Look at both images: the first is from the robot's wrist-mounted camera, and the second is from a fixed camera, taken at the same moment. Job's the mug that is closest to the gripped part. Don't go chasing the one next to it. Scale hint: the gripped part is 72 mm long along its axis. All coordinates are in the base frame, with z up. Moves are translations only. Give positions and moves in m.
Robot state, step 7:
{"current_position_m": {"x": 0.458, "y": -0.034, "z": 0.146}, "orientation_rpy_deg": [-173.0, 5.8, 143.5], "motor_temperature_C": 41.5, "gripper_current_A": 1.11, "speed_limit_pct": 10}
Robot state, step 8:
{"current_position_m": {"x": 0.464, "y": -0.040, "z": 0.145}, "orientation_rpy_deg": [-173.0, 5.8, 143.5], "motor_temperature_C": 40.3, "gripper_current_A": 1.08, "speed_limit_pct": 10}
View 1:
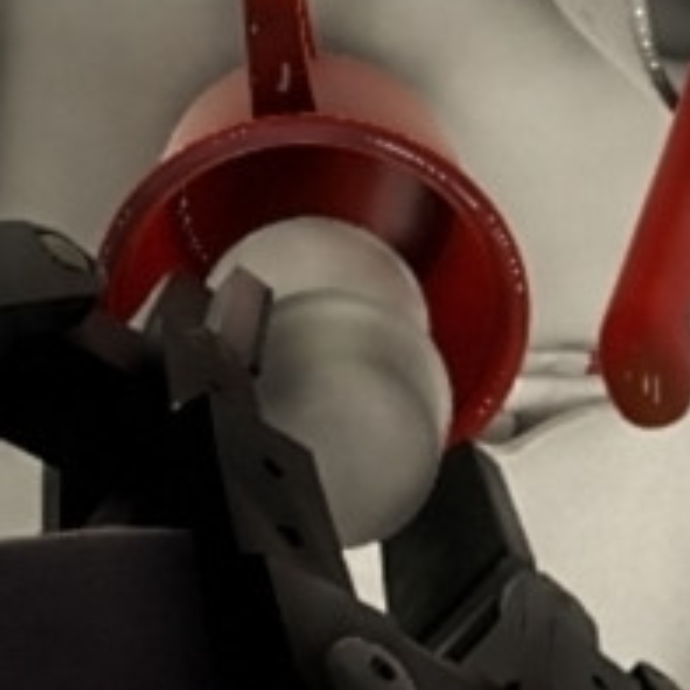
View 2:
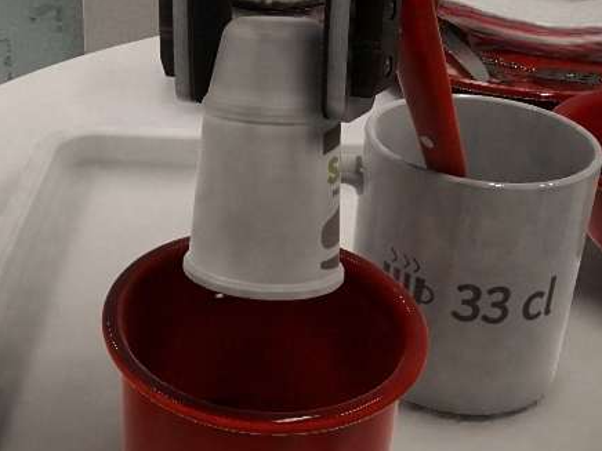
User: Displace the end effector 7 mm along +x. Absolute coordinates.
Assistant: {"x": 0.471, "y": -0.040, "z": 0.145}
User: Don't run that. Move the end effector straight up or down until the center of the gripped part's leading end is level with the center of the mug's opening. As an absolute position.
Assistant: {"x": 0.464, "y": -0.040, "z": 0.135}
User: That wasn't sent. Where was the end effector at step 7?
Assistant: {"x": 0.458, "y": -0.034, "z": 0.146}
